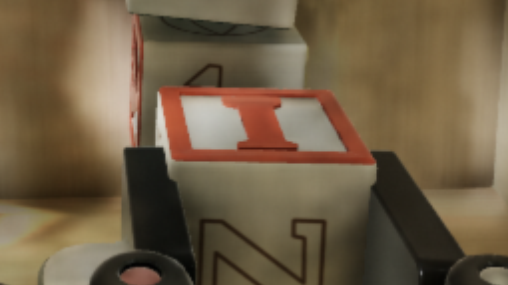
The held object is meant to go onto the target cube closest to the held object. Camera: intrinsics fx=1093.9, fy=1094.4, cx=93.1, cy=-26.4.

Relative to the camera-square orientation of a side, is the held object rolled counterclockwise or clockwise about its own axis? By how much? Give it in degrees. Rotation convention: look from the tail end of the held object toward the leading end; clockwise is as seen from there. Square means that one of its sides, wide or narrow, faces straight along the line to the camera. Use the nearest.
20° clockwise
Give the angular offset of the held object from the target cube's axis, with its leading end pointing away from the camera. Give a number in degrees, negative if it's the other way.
0
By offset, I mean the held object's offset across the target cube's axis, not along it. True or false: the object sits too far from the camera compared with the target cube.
True
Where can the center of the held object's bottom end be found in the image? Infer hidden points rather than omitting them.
(240, 171)
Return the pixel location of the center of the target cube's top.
(221, 121)
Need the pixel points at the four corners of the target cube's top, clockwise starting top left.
(140, 41), (310, 44), (299, 198), (134, 195)
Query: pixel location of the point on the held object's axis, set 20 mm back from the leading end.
(258, 226)
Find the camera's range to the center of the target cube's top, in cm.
20.4 cm
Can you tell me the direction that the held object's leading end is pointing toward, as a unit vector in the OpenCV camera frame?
[-0.01, -0.25, 0.97]
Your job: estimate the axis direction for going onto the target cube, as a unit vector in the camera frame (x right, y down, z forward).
[0.00, -0.25, 0.97]
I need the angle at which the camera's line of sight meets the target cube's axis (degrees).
23
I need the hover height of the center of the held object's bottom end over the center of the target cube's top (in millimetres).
14.6
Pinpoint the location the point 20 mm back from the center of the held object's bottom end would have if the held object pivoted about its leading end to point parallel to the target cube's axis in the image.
(257, 226)
